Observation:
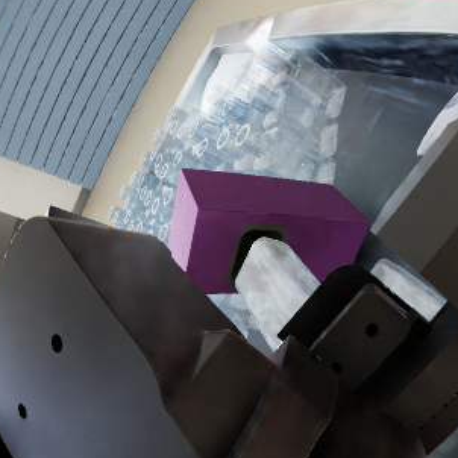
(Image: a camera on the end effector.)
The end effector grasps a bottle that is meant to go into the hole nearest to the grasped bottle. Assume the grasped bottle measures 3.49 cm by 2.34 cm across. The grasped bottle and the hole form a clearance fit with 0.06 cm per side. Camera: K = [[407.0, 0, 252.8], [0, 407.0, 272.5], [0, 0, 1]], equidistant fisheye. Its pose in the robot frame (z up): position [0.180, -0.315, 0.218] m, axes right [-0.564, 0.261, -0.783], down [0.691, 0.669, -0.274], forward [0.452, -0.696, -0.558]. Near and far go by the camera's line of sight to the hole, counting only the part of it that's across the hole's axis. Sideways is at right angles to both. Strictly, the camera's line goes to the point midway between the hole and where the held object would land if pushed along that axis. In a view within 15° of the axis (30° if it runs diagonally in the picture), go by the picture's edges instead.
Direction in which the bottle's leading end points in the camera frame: [-0.36, -0.55, 0.75]
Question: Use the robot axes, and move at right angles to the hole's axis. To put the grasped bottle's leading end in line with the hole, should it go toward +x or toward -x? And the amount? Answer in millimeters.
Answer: -x, 1.5 mm
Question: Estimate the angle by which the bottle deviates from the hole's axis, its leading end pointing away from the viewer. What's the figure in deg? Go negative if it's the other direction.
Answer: +2
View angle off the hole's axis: 41°
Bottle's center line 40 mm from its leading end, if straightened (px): (287, 312)
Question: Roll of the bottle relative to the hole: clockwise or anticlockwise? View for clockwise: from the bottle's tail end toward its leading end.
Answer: Clockwise
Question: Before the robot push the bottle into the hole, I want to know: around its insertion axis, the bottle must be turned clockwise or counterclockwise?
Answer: Counterclockwise
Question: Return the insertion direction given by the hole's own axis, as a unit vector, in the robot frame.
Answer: [0.09, -1.00, 0.00]
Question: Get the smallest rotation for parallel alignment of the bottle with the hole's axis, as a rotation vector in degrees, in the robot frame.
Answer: [1, 0, -4]
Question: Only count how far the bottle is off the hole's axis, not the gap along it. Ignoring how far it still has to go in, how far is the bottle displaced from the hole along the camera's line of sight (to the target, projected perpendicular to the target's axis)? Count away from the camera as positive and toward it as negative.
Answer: +2.8 mm
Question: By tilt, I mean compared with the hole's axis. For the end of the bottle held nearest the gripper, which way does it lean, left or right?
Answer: right
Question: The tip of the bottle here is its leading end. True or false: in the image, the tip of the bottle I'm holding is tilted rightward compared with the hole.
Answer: False
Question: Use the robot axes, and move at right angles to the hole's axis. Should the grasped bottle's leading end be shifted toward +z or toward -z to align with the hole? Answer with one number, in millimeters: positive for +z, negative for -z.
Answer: +2.3
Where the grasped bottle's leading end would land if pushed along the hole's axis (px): (258, 261)
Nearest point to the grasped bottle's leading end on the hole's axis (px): (258, 261)
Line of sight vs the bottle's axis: 41°
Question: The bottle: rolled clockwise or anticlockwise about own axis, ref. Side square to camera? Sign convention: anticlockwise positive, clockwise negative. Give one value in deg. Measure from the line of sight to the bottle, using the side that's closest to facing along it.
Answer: +35
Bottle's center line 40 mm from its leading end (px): (291, 308)
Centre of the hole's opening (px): (256, 257)
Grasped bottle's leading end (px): (260, 264)
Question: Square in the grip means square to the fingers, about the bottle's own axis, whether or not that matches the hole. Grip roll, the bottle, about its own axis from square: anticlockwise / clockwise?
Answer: Anticlockwise
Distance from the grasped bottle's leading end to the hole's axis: 2.8 mm
